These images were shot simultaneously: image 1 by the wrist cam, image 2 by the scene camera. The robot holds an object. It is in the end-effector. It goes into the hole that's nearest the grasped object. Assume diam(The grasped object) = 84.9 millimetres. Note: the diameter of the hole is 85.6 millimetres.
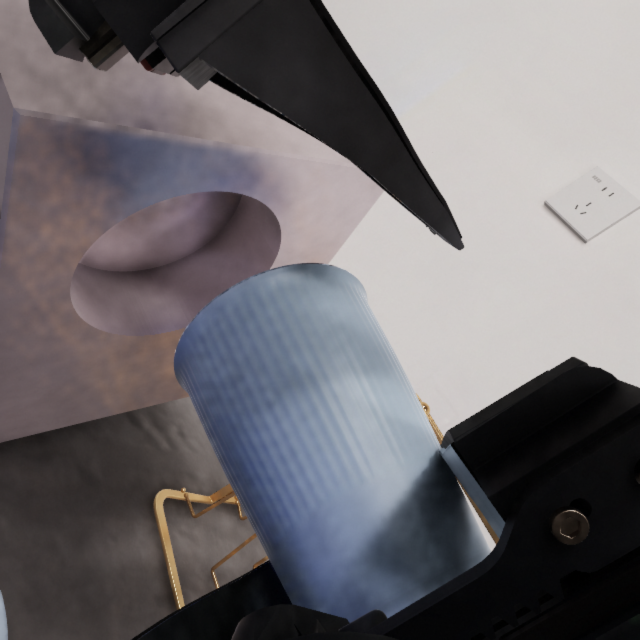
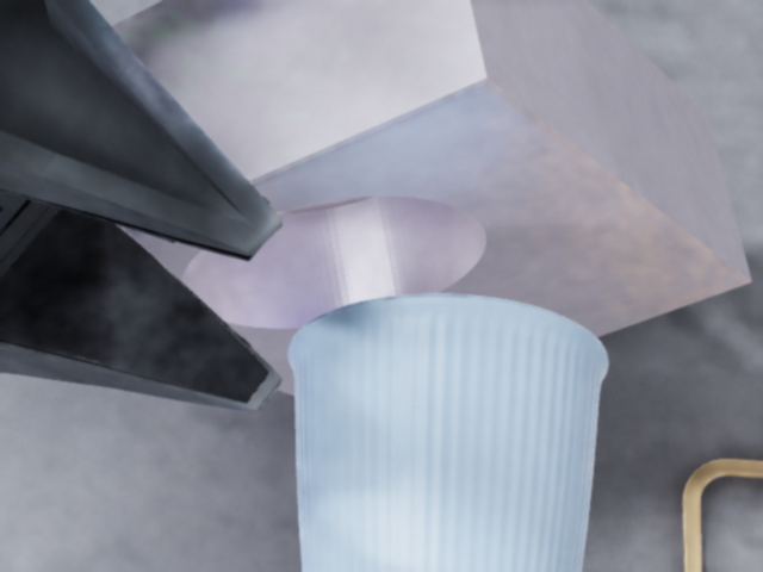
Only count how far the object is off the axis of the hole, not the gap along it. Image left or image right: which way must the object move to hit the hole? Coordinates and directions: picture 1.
Image left
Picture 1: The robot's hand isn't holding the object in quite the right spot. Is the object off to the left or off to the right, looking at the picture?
It's off to the right.
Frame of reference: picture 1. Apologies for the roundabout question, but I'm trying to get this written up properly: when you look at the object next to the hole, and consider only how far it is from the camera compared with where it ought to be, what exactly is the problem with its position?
It's too far from the camera
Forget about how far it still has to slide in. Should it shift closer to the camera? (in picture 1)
Yes
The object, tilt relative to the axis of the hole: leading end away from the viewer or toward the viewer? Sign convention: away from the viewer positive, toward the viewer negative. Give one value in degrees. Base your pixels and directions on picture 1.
12
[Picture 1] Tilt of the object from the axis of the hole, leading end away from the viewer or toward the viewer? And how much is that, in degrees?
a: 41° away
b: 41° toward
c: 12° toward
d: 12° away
d
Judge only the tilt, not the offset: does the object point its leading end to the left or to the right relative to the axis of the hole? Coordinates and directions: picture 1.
Right
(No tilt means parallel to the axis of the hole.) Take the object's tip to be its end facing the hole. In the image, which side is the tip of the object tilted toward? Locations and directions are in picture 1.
Right
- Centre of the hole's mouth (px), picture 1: (186, 272)
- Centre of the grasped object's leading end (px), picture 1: (276, 340)
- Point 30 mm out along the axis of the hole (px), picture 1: (215, 332)
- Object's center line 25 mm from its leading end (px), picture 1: (299, 387)
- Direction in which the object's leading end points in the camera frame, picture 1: [-0.42, -0.71, 0.56]
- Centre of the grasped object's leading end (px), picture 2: (447, 358)
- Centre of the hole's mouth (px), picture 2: (334, 267)
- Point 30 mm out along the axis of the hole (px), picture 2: (352, 366)
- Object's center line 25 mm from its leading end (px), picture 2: (444, 447)
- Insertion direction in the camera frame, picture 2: [-0.17, -0.91, 0.38]
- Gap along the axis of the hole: 36.4 mm
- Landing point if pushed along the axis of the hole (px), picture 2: (423, 236)
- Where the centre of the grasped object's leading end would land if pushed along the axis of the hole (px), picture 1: (239, 274)
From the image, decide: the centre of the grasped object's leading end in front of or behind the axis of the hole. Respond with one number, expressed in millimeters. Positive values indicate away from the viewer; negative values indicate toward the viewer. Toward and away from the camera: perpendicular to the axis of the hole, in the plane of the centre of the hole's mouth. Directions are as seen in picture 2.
-9.8
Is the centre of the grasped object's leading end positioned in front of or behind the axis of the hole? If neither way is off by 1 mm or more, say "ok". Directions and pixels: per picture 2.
In front
